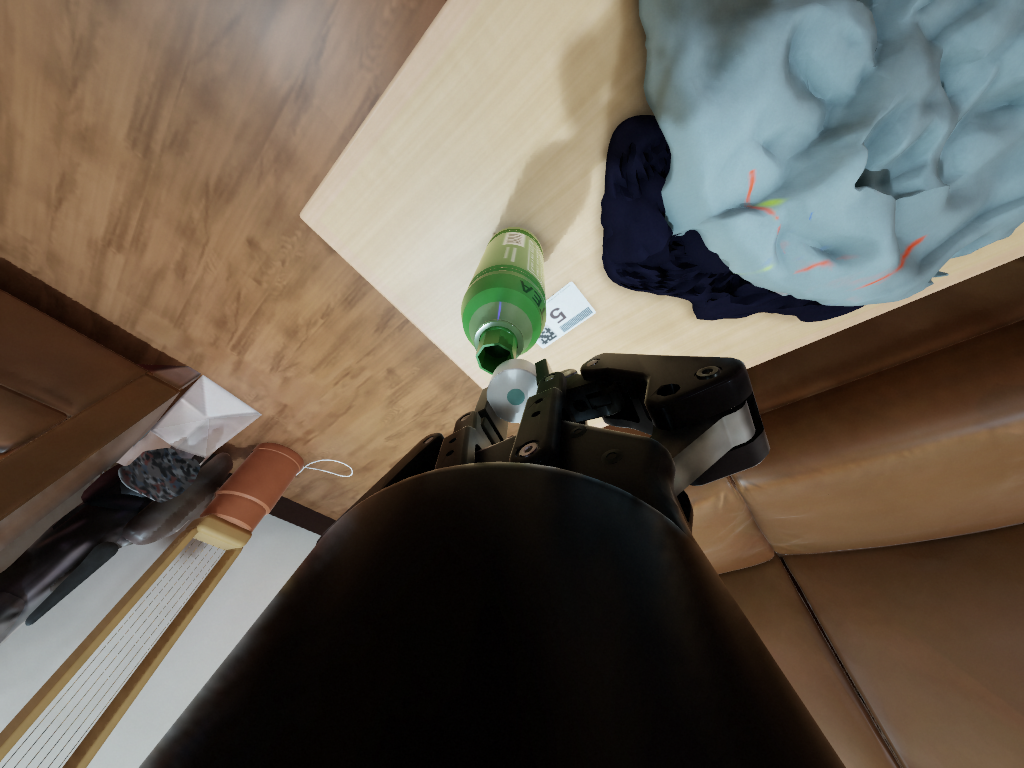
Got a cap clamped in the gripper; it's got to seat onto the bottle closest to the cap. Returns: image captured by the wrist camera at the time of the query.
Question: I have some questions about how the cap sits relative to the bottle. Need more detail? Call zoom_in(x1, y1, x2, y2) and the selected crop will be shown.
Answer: zoom_in(470, 280, 630, 440)
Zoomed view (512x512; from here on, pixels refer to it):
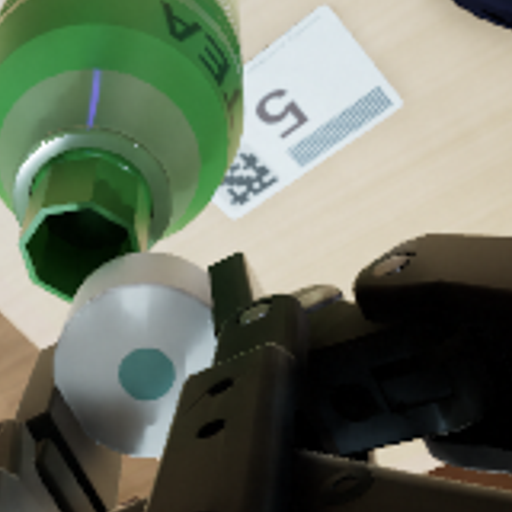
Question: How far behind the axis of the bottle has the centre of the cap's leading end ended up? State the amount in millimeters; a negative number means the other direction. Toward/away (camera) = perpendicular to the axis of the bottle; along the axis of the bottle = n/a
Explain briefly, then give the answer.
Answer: Leading end at (150, 331), bottle at (81, 255)
Gap along the axis ≈ 18.0 mm
Pushed straight on, it lands at (155, 272)
Its miss has a component of 6.9 px away from the viewer
Scale that way ≈ 4.23 px/mm
Offset = 6.9 / 4.23 = 1.6 mm
Answer: 1.6
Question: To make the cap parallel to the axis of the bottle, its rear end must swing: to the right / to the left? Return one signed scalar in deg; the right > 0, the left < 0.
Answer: 2
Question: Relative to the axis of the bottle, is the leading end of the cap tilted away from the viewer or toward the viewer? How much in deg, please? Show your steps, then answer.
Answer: Leading end at (150, 331)
20 mm back along its center line: (146, 372)
If it were straight, that would be at (144, 410)
The difference has a component of 31.8 px toward the viewer
At about 4.55 px/mm, that's 31.8 / 4.55 = 7.0 mm
Its rear end leans asin(7.0 / 20) = 20° that way, so its leading end points away from the viewer
Answer: 20° away
